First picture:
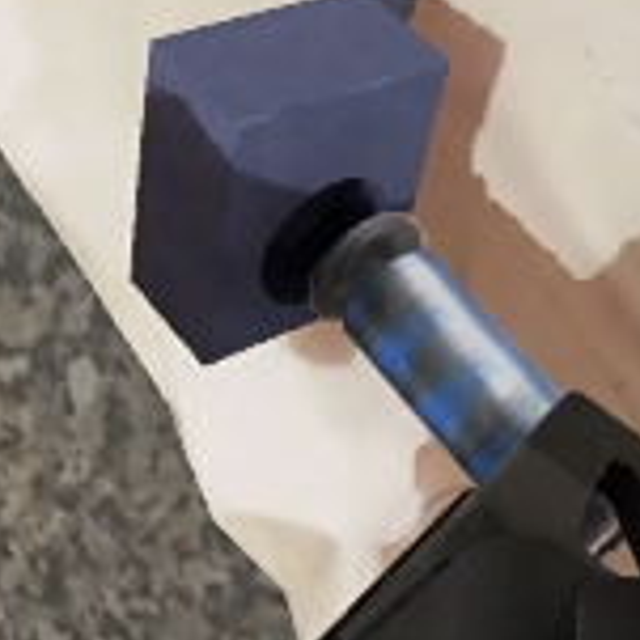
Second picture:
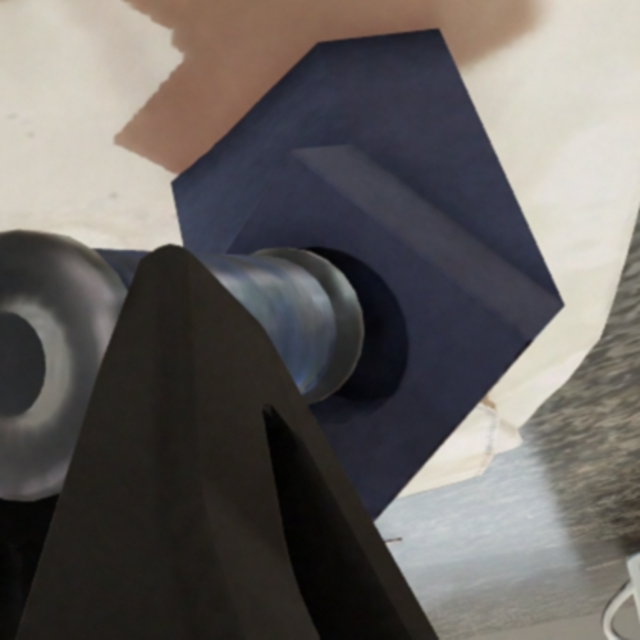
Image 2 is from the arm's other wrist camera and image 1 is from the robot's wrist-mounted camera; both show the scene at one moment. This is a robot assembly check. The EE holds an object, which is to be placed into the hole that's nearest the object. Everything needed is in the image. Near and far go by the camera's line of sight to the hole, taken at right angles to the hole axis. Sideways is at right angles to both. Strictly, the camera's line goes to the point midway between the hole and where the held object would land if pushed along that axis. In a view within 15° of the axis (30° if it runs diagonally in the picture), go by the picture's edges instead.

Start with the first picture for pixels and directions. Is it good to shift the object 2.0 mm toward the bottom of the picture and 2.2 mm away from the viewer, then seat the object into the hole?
Not yet. That move goes the wrong way. Tilt the object's back end 4° toward the top of the picture and 9° toward the viewer, pivoting on its leading end. Shift the object 2.0 mm toward the bottom of the picture and 2.2 mm toward the viewer. Then guide it straight in.
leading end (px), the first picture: (358, 257)
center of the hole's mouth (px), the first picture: (324, 242)
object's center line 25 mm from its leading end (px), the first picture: (460, 374)
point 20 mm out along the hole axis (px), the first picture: (404, 323)
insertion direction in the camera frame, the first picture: [-0.67, -0.64, 0.38]
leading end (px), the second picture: (290, 326)
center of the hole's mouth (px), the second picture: (320, 335)
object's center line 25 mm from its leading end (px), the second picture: (203, 337)
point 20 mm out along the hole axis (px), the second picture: (251, 372)
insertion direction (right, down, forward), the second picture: [0.54, -0.09, 0.84]
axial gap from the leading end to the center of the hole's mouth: 4.8 mm
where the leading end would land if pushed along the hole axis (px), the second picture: (305, 319)
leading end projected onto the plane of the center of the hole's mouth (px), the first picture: (339, 239)

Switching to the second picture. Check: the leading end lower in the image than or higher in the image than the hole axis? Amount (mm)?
2.9 mm higher
